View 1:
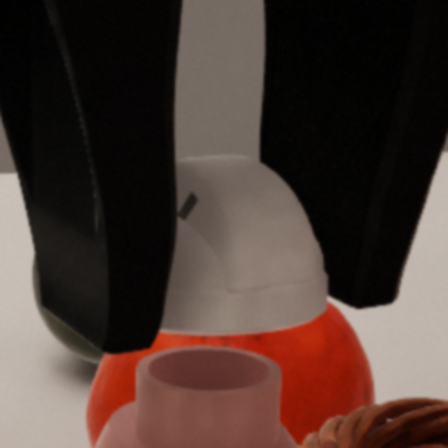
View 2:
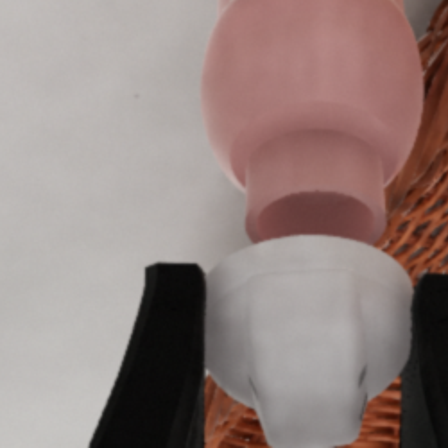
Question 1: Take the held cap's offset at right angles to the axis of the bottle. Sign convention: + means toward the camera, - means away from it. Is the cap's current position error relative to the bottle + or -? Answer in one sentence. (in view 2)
The error is -.
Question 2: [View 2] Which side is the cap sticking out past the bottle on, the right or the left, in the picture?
left
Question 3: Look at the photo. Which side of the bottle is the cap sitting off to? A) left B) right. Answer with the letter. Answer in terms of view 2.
A
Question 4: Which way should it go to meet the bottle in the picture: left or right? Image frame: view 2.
Right
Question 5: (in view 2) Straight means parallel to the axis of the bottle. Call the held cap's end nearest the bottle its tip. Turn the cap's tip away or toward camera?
toward
